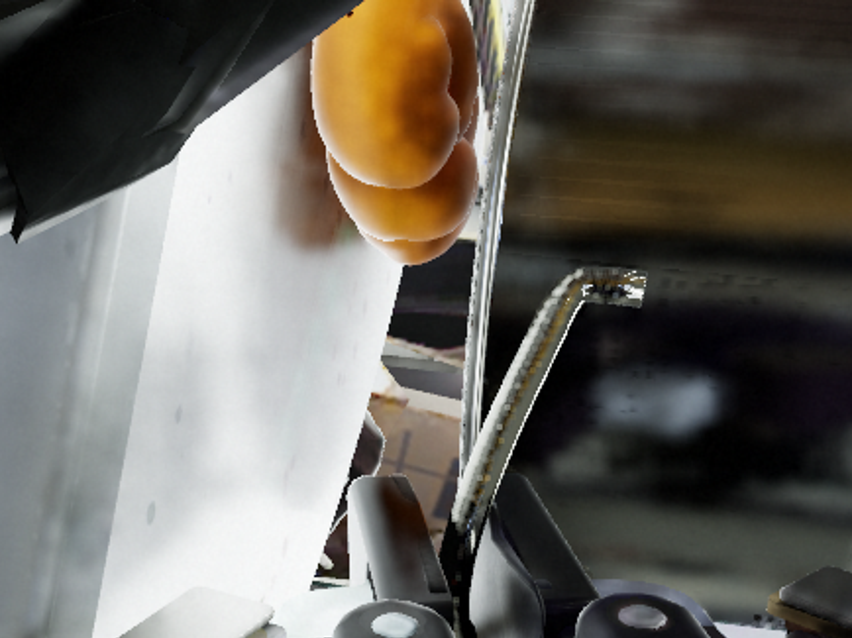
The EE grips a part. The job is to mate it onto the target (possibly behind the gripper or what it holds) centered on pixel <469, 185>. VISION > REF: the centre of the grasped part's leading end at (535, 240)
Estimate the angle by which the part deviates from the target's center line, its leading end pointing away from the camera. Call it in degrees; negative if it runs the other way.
1
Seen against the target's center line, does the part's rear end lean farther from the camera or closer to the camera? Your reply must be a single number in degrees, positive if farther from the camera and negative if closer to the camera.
-1
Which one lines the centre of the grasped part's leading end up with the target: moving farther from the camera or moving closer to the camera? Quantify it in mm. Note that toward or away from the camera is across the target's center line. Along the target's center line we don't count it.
Can't tell exactly from this view: somewhere between 1.0 mm closer and 9.0 mm farther. A closer look or another angle would help.
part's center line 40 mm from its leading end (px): (781, 262)
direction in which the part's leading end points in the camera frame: [-0.95, -0.14, 0.29]
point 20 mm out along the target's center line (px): (584, 195)
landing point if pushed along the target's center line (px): (460, 232)
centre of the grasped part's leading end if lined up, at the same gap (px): (544, 191)
